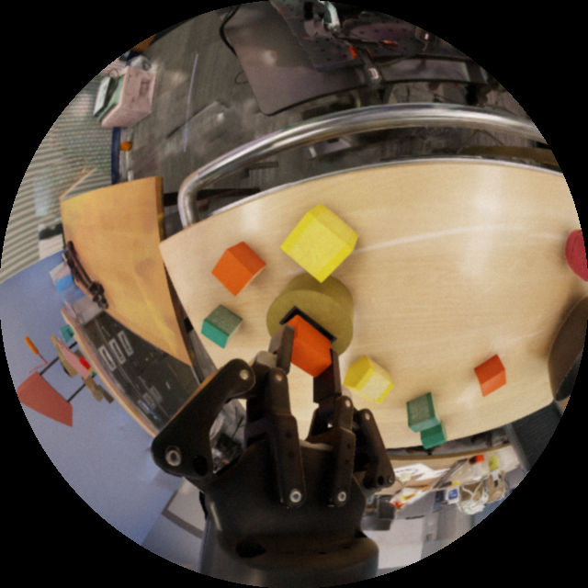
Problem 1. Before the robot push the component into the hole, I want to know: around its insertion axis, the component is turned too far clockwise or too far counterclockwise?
Too far clockwise
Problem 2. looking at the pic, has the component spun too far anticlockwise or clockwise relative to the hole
clockwise
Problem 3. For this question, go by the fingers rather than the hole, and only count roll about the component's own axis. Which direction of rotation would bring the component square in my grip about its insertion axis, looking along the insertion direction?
Counterclockwise
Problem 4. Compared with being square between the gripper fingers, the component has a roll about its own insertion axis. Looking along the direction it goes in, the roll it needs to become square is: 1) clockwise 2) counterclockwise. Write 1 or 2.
2
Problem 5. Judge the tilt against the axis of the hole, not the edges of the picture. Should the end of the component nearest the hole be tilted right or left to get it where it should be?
right
